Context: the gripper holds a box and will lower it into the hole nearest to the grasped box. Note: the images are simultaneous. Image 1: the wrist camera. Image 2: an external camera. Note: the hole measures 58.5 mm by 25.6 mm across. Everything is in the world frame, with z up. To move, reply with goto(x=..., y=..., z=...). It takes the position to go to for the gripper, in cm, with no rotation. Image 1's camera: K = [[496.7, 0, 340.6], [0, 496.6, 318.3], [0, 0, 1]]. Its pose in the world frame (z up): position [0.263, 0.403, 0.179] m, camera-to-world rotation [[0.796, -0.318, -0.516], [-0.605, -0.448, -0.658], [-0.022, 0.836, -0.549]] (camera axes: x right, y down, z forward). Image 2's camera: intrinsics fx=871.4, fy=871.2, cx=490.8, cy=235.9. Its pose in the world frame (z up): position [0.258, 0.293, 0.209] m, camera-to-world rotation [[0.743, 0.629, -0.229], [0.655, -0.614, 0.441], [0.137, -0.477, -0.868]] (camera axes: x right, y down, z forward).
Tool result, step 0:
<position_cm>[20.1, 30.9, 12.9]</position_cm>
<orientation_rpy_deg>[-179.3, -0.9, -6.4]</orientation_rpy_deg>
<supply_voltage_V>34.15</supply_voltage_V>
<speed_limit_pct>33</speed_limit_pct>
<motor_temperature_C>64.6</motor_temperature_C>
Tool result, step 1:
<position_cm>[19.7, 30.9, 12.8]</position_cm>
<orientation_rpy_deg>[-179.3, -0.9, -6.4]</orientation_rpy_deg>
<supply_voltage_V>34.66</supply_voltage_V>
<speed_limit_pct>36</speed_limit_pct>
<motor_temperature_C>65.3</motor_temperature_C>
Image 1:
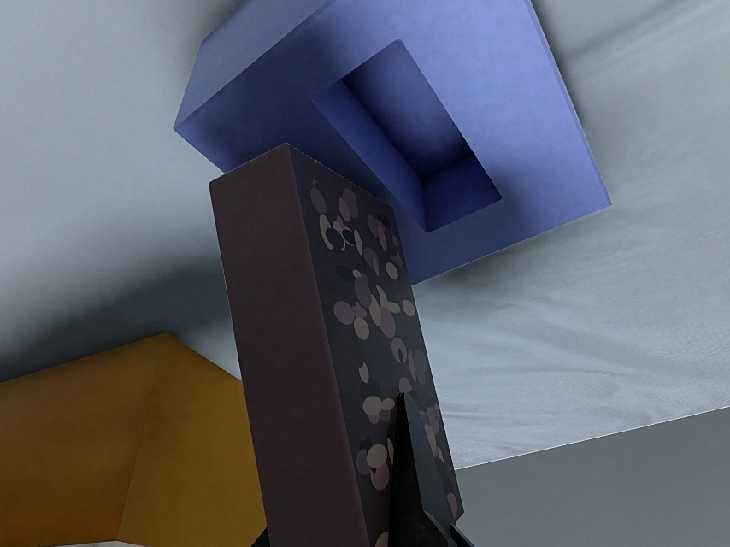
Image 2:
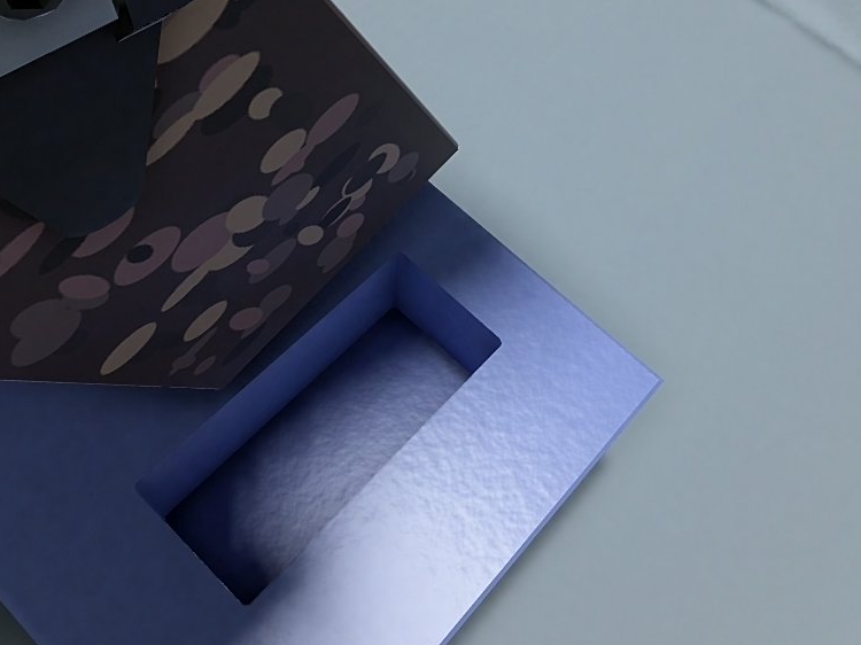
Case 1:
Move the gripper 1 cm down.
goto(x=19.7, y=30.9, z=11.8)

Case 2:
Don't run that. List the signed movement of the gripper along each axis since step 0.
[-0.4, 0.0, -0.1]
